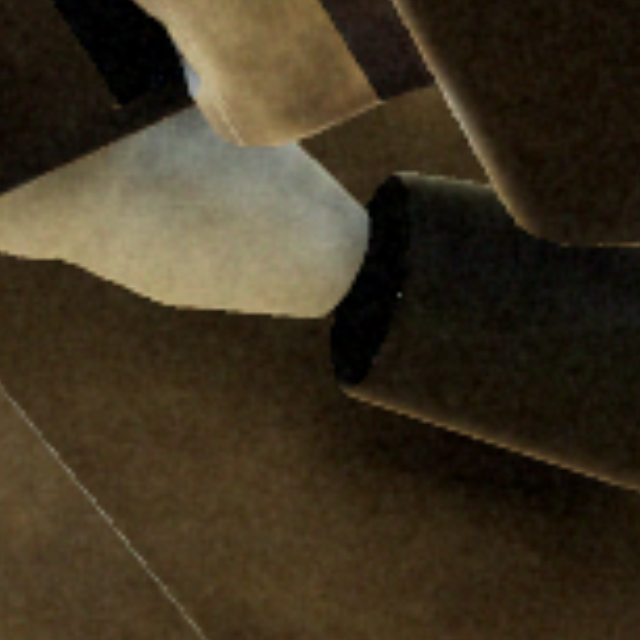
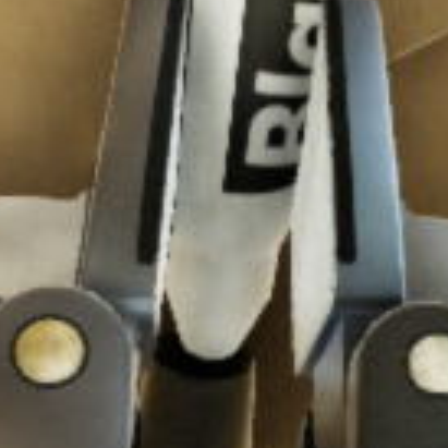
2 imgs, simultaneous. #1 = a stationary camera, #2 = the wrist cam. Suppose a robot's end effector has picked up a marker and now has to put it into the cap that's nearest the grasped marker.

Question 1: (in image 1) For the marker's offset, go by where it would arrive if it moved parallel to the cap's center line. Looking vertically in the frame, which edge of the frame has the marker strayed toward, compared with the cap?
The top edge
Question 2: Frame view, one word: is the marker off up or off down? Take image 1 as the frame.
up
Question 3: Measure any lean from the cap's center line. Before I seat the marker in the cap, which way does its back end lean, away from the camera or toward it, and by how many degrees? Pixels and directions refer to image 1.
Toward the camera, by 9 degrees.
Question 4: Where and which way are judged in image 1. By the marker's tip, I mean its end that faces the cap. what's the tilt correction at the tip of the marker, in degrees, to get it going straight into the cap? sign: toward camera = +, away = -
+9°
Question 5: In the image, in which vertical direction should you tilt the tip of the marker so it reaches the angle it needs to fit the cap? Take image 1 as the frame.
Up
